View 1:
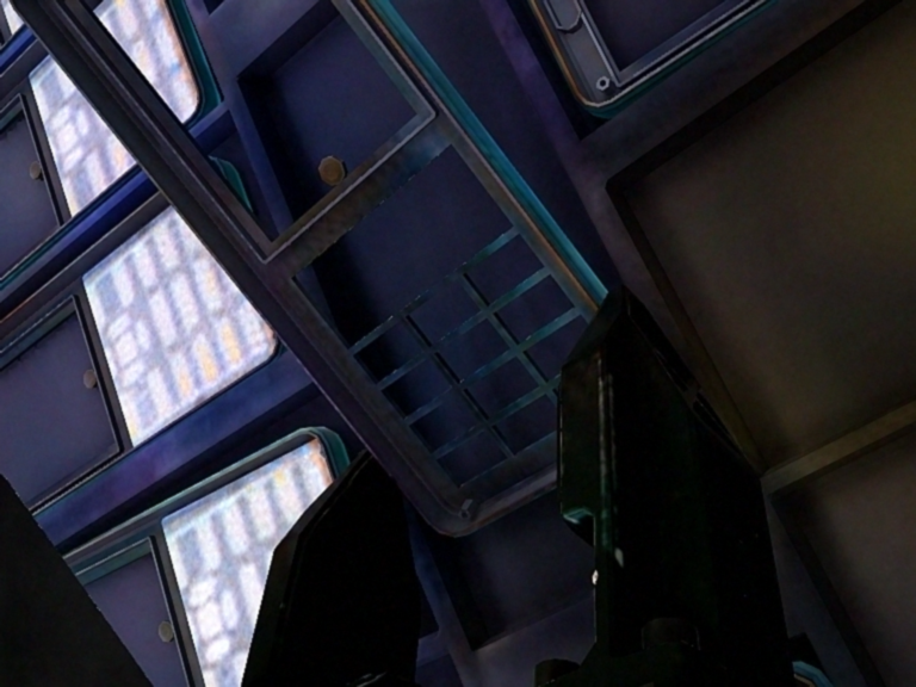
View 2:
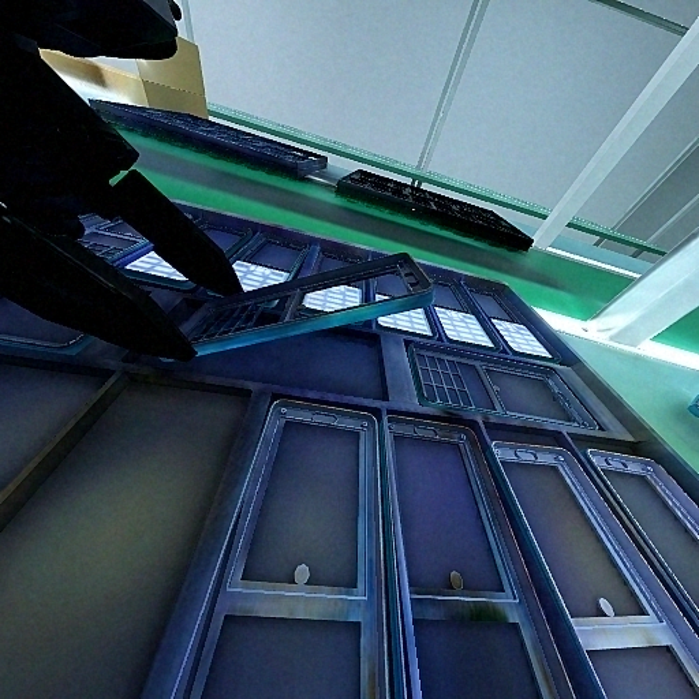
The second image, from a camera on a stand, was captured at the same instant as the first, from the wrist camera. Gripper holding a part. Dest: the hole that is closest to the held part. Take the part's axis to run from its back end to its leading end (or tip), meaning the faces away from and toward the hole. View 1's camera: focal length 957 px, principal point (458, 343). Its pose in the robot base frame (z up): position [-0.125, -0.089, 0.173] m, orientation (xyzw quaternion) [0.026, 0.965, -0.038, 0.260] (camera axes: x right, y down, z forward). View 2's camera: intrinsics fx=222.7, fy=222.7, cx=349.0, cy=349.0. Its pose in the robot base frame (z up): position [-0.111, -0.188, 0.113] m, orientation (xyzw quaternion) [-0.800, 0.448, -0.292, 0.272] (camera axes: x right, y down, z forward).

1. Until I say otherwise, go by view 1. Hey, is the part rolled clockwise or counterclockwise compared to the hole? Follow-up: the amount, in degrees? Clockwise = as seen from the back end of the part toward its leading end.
Counterclockwise, 1°

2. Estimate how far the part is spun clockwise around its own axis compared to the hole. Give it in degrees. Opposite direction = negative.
-1

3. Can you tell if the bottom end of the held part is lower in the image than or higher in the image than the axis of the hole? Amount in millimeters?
Higher, 8.8 mm

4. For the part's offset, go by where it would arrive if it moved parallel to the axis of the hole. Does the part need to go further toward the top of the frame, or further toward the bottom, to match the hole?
Further toward the bottom

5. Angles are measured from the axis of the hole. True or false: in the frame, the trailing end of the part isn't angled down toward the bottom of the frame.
False

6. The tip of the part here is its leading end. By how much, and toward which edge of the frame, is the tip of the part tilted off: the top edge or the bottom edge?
23° toward the top edge

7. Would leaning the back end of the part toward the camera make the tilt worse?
Yes

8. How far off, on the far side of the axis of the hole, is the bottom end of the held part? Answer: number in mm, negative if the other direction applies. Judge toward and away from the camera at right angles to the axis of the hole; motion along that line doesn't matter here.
5.8

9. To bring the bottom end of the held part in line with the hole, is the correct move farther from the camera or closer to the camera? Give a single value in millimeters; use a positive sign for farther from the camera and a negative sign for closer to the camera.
-5.8
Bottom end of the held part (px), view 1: (343, 180)
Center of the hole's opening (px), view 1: (446, 261)
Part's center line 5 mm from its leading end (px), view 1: (330, 187)
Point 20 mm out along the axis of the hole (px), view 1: (390, 246)
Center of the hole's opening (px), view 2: (278, 344)
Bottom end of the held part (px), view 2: (297, 309)
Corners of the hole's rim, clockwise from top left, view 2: (115, 361), (184, 296), (381, 333), (390, 401)
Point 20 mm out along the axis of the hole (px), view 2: (278, 319)
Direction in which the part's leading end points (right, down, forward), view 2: [0.24, 0.77, 0.59]
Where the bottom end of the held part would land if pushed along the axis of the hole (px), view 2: (294, 349)
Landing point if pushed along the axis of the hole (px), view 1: (436, 212)
